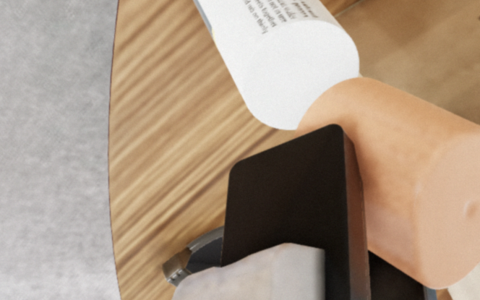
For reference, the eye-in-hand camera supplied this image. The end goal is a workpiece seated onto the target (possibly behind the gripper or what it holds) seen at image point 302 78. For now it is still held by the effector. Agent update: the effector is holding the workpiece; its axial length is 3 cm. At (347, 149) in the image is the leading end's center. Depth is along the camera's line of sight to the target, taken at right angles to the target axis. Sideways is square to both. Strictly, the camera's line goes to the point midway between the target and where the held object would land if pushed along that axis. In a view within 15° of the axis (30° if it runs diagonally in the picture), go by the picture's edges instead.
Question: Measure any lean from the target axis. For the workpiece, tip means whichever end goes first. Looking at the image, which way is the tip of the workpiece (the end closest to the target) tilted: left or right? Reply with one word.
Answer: left
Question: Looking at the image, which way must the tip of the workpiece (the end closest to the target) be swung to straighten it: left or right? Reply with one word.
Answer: right
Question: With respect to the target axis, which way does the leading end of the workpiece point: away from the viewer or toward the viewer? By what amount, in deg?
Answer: away, 2 degrees
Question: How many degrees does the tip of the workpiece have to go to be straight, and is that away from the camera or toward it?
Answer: 2°, toward the camera
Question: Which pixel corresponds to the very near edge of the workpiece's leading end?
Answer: (313, 100)
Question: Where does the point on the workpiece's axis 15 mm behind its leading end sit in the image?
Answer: (404, 176)
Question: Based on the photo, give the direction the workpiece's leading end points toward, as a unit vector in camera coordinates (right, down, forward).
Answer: [-0.60, -0.35, 0.72]
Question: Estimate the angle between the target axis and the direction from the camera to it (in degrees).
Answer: 36 degrees
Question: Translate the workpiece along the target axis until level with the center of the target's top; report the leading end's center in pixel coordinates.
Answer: (301, 78)
